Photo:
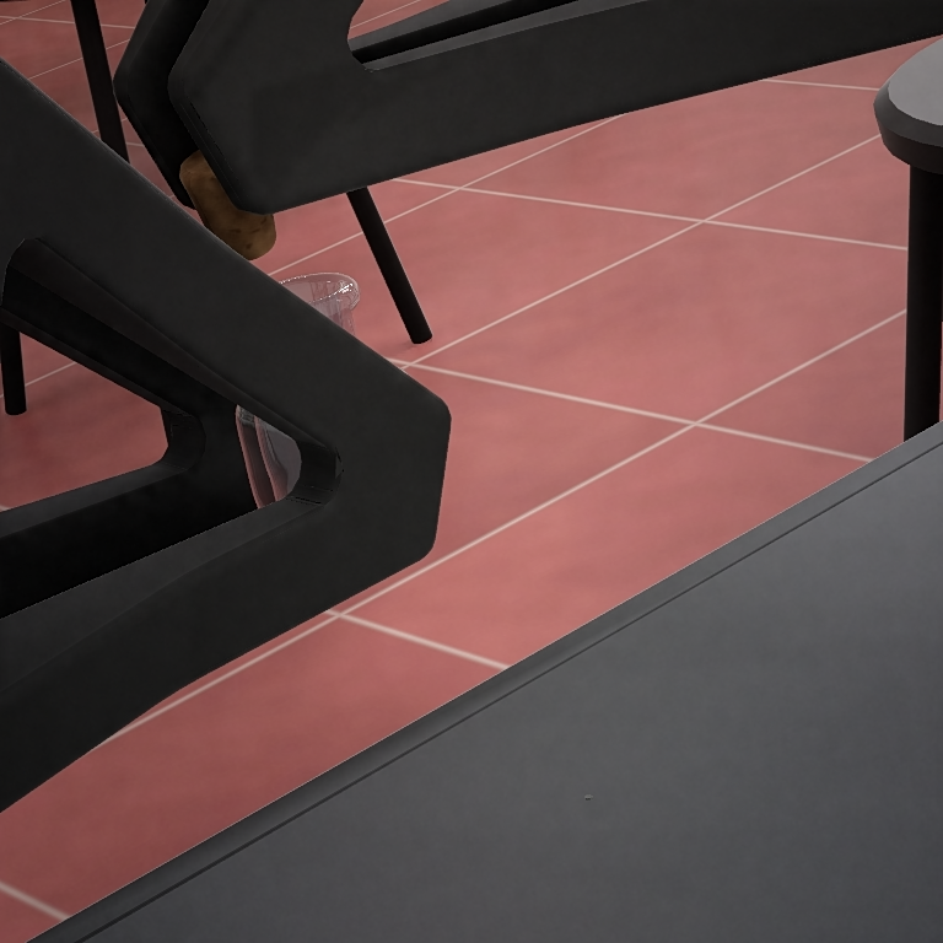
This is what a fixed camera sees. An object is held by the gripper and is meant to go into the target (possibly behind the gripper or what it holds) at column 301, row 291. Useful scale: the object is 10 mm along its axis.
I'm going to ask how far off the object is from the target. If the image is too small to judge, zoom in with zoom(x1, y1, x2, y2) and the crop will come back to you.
zoom(150, 170, 390, 410)
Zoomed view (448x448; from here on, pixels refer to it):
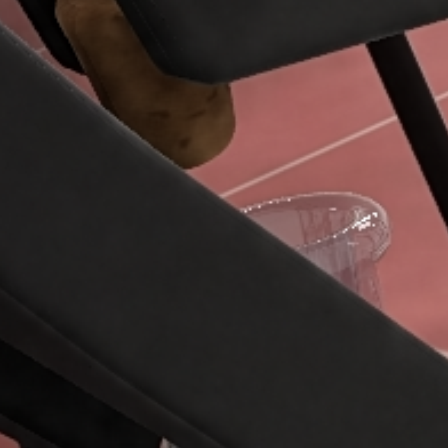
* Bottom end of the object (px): [184, 153]
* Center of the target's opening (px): [283, 226]
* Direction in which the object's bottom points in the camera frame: [0.21, 0.83, 0.51]
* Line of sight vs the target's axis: 73 degrees
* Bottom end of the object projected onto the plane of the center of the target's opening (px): [213, 268]
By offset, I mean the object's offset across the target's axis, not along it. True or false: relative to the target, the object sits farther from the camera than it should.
False
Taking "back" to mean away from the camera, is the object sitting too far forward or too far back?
too far forward
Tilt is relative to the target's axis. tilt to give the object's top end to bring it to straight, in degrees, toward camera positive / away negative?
-10°
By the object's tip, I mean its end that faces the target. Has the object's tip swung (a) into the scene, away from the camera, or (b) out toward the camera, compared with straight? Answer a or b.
a
